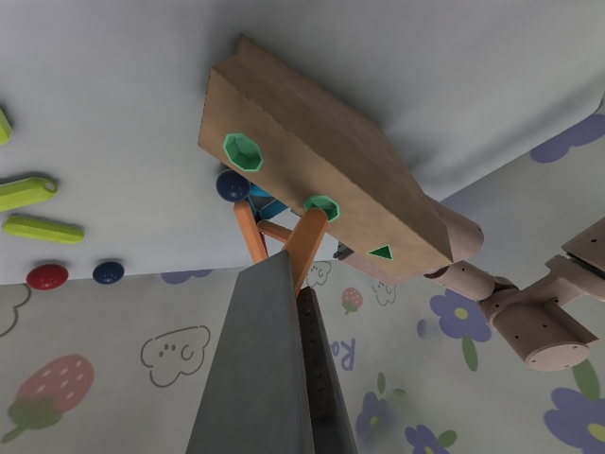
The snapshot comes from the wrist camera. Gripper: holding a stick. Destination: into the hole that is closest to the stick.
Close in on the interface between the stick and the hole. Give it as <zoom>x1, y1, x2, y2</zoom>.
<zoom>250, 170, 380, 300</zoom>
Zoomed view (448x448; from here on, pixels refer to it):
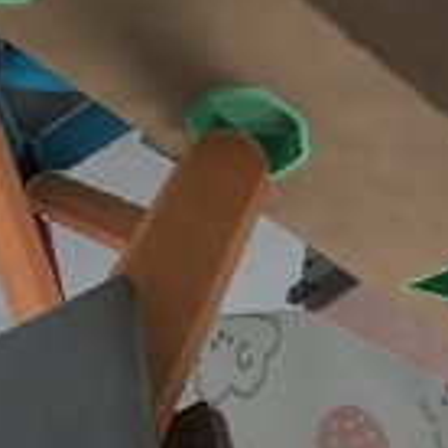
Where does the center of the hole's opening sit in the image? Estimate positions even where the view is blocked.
(246, 135)
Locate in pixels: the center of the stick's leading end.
(236, 151)
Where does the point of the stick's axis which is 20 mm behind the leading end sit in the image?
(202, 218)
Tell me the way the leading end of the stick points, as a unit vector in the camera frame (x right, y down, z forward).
[0.36, -0.64, 0.68]
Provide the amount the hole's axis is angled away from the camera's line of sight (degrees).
47
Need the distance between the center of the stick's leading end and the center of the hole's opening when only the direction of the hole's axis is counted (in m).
0.0027
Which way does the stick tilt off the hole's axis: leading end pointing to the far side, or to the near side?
far side
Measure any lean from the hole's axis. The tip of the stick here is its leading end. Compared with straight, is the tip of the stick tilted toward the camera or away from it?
The tip is tilted 7° away from the camera.
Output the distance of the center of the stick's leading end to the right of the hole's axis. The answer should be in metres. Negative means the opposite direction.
-0.0009
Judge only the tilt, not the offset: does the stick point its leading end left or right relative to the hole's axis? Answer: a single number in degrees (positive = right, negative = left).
6
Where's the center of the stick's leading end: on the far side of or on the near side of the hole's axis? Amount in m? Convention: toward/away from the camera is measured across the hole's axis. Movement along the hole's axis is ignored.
0.0023 m to the far side
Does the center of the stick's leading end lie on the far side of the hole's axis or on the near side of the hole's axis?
far side
